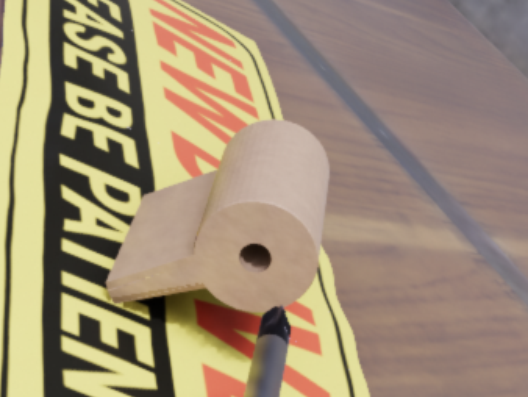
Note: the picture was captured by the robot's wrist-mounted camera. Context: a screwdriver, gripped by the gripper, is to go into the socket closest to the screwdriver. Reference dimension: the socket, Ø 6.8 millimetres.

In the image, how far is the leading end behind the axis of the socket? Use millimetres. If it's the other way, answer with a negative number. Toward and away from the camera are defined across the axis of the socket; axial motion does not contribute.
-1

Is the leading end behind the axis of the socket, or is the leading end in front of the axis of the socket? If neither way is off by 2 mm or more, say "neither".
neither

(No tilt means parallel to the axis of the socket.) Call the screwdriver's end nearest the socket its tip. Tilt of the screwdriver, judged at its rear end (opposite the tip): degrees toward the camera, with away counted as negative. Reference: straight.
-2°

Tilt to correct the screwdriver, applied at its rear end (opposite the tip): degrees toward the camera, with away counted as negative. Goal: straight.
2°

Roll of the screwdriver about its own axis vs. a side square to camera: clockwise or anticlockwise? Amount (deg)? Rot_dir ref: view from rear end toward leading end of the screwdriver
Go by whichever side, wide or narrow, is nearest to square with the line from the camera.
anticlockwise, 27°

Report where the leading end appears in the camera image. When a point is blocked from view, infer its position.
[279, 308]

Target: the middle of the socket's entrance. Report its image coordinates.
[255, 258]

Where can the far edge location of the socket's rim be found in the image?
[252, 272]

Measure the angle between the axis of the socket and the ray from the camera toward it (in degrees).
27°

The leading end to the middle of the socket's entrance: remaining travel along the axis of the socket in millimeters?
21 mm

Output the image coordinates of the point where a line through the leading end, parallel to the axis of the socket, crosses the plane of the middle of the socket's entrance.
[287, 259]

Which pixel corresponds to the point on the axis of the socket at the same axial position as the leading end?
[244, 307]
